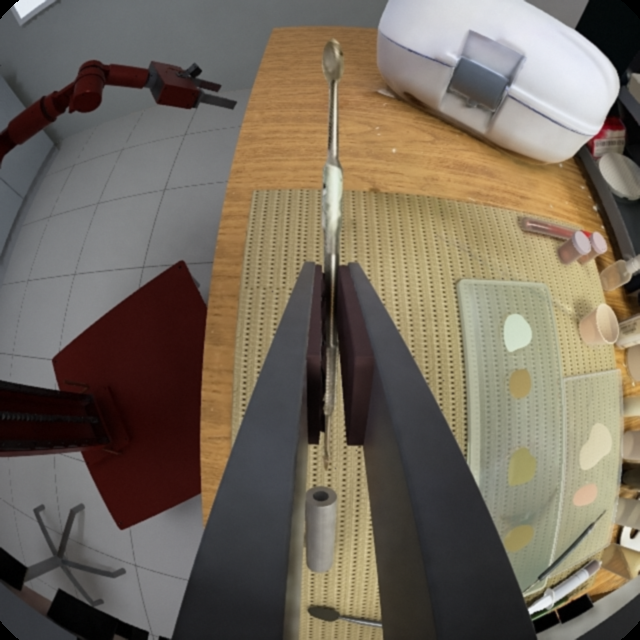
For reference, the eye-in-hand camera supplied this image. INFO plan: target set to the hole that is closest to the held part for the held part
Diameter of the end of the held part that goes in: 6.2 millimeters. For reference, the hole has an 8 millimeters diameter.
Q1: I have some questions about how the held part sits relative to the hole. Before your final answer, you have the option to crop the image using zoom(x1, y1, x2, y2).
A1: zoom(240, 400, 390, 550)
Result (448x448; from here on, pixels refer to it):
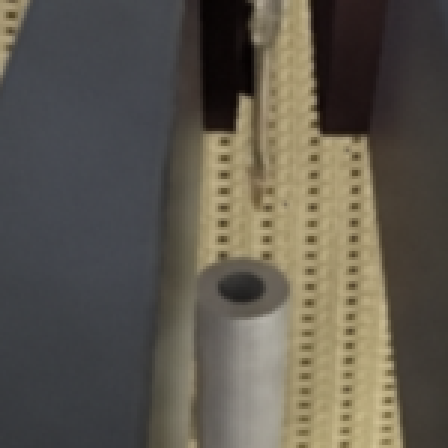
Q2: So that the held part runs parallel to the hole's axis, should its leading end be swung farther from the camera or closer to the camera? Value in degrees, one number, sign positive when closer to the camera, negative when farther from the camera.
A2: 12
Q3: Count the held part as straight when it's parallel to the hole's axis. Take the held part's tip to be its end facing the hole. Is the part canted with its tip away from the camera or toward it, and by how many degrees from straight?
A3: Tip away from the camera, 12°
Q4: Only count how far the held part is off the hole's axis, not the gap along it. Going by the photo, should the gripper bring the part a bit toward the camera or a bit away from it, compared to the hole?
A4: A bit away from the camera, 4 mm.
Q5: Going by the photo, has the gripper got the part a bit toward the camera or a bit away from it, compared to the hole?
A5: A bit toward the camera, 4 mm.
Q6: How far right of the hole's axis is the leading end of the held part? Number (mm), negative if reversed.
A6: 2
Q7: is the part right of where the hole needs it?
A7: yes
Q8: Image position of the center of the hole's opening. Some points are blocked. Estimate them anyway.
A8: [241, 287]
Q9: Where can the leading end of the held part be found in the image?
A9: [256, 211]
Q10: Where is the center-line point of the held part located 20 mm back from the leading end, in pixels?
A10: [259, 122]
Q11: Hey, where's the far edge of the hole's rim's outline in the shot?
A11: [242, 272]
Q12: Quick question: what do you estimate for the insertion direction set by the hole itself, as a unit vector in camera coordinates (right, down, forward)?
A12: [-0.01, 0.99, 0.17]
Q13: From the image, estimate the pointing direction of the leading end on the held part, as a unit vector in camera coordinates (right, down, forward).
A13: [-0.01, 0.93, 0.37]
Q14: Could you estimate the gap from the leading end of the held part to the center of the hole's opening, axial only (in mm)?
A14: 20
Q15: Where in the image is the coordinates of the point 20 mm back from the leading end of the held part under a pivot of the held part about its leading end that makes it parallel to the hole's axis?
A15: [259, 104]
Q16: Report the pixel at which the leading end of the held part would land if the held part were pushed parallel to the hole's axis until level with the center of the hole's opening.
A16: [254, 303]
